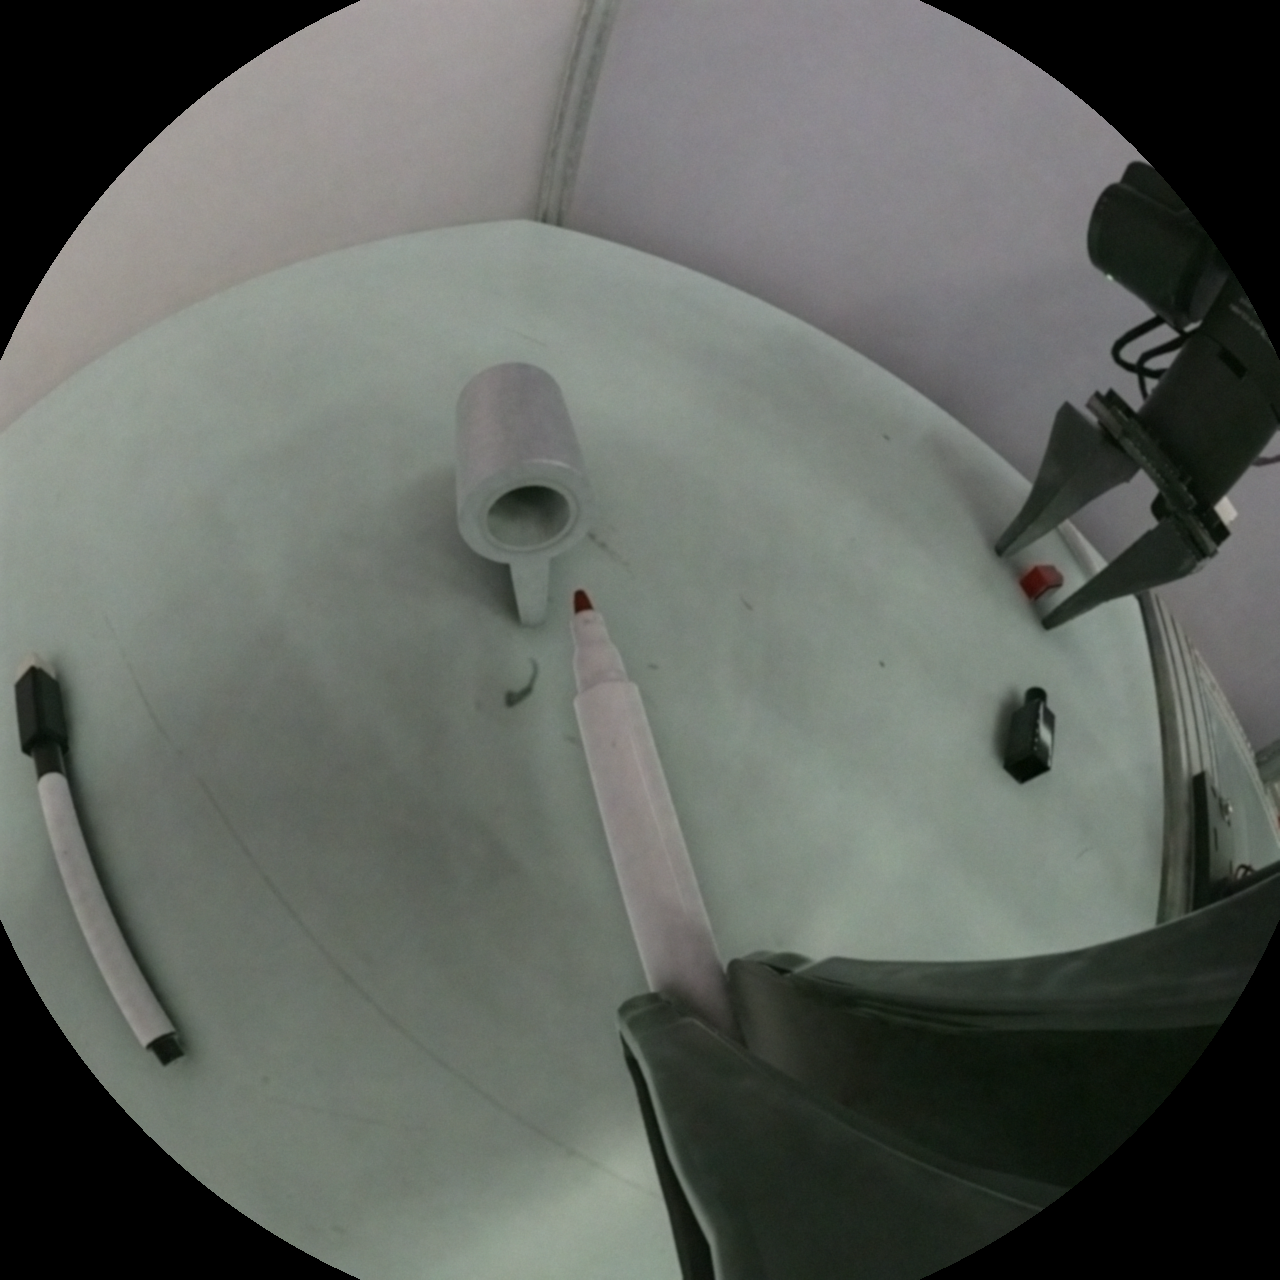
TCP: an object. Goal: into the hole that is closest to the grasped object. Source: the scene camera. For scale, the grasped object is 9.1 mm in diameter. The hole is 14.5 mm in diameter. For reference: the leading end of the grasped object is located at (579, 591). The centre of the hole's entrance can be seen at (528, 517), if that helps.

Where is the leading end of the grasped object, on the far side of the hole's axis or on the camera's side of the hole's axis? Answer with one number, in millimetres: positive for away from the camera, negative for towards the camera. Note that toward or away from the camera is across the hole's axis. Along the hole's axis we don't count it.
+3.6

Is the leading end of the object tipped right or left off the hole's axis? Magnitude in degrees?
1° right

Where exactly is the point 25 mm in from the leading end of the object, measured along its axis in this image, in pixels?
(617, 740)

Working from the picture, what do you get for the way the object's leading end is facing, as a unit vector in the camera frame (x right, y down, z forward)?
[-0.27, -0.84, 0.47]

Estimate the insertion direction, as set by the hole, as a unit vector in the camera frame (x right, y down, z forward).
[-0.27, -0.84, 0.47]

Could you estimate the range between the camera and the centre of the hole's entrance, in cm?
8.3 cm

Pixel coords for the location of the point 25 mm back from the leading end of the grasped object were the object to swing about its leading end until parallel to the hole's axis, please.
(619, 739)

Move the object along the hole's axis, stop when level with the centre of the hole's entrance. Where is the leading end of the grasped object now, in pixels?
(561, 524)
